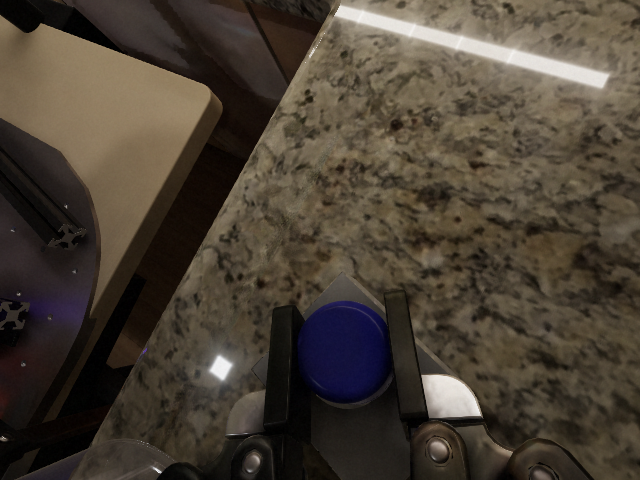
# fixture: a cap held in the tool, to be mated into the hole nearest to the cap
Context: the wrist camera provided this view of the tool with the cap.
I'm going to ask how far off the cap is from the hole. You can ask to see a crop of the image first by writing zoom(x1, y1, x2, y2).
zoom(270, 230, 470, 430)
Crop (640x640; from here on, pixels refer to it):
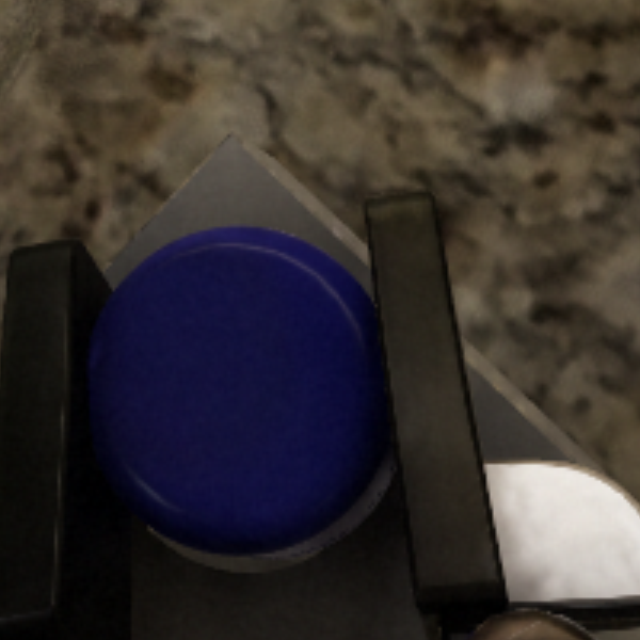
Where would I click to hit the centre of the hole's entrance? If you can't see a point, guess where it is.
[238, 420]
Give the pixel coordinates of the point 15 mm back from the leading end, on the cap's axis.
[241, 387]
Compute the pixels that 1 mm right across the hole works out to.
8.5
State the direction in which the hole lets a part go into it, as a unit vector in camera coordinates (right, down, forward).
[0.24, 0.20, 0.95]
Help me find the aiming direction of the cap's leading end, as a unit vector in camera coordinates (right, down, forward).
[0.24, 0.44, 0.87]
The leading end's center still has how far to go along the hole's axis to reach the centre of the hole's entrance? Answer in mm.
Unclear when looking along the axis: roughly 2 to 17 mm. A side view would help.
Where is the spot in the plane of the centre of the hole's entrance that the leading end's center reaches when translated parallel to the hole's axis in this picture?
[274, 401]
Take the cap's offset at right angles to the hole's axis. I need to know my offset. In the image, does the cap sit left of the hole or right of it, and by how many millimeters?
Right of it, 4.3 mm
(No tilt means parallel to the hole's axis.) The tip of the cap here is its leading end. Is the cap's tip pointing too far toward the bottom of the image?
Yes
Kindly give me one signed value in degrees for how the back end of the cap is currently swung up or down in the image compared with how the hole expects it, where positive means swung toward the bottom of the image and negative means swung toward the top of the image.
-14.2°
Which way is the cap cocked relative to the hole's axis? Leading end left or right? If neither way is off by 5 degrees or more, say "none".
none
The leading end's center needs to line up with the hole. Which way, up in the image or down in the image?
down
